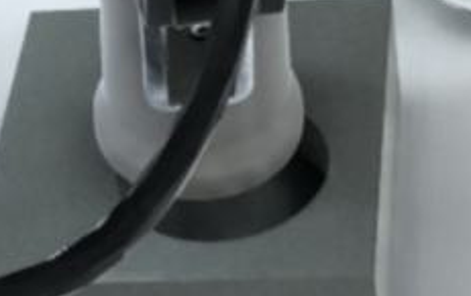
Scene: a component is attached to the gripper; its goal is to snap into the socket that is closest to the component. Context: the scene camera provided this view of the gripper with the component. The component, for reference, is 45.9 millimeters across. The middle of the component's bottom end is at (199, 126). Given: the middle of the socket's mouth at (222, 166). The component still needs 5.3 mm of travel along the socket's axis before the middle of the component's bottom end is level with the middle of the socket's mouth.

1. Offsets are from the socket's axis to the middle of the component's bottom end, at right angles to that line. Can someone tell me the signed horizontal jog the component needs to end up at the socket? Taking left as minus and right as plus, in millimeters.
+3.4 mm
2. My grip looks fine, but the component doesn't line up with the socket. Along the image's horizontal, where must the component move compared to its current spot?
To the right of it.
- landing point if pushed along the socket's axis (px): (202, 143)
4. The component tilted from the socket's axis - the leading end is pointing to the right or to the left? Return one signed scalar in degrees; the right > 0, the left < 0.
-5
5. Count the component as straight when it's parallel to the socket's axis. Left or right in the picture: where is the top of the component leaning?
Right
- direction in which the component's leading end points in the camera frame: [0.04, 0.64, 0.76]
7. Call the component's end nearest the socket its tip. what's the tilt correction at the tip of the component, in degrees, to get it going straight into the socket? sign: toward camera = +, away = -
+6°
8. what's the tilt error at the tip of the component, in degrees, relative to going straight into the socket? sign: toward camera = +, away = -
-6°
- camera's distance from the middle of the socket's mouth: 44.3 cm
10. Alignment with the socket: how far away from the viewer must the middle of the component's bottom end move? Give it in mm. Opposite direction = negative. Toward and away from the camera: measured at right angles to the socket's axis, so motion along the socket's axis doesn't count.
-8.6
